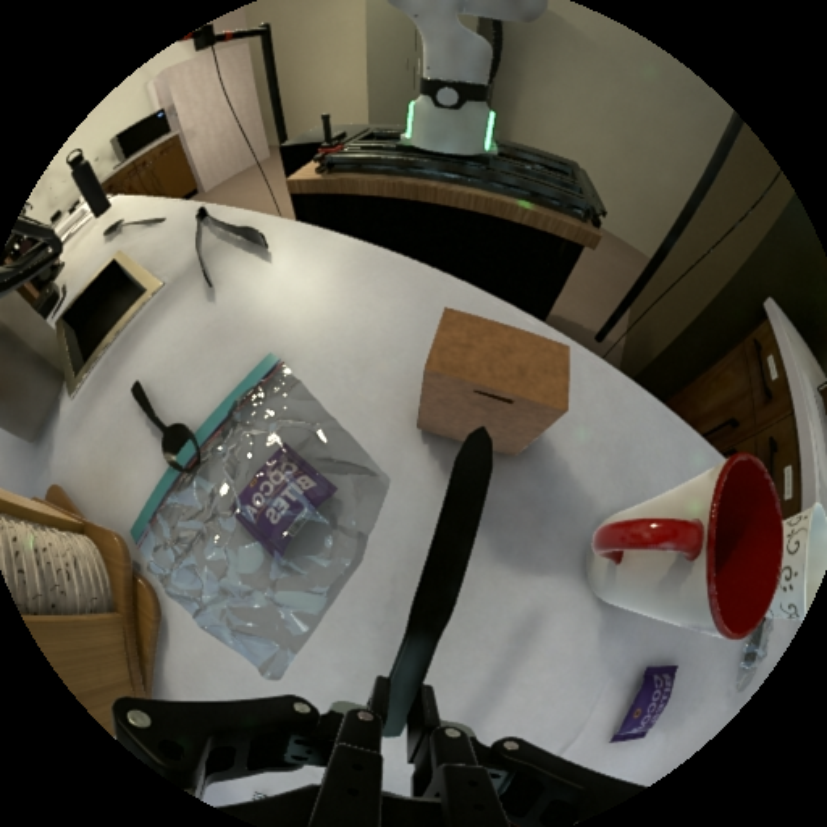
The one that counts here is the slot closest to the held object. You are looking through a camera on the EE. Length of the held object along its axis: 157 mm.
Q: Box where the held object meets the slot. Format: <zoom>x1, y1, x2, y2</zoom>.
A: <zoom>320, 340, 580, 600</zoom>
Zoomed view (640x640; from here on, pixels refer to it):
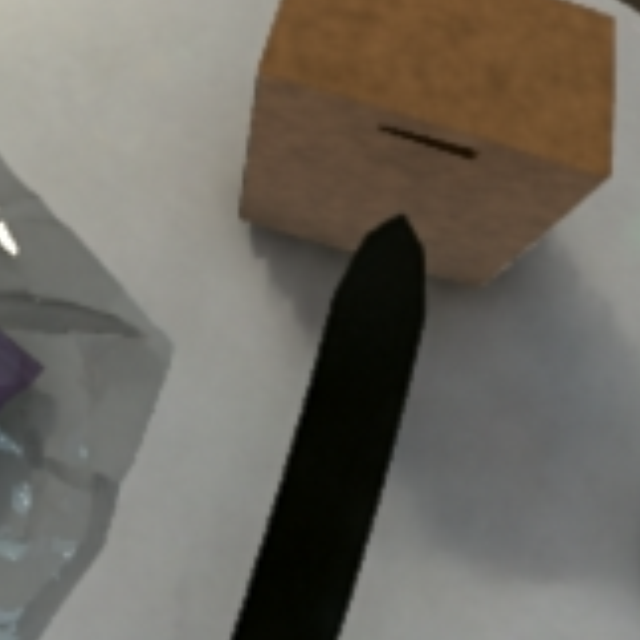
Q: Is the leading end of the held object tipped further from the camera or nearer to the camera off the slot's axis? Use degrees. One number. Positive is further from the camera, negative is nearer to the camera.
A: -10
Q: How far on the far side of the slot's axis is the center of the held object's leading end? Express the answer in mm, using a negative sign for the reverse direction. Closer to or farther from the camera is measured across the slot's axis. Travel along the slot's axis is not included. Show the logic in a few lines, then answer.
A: Leading end at [401, 213], slot at [427, 143]
Gap along the axis ≈ 18.3 mm
Pushed straight in, it lands at [420, 121]
Its miss has a component of 19.8 px nearer to the camera
Scale that way ≈ 2.84 px/mm
Offset = 19.8 / 2.84 = 7.0 mm
Answer: -7.0
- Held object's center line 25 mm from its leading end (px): [365, 360]
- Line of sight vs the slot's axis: 60 deg
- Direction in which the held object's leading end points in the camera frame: [0.28, -0.93, 0.24]
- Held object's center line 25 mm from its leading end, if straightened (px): [368, 356]
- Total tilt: 10 deg
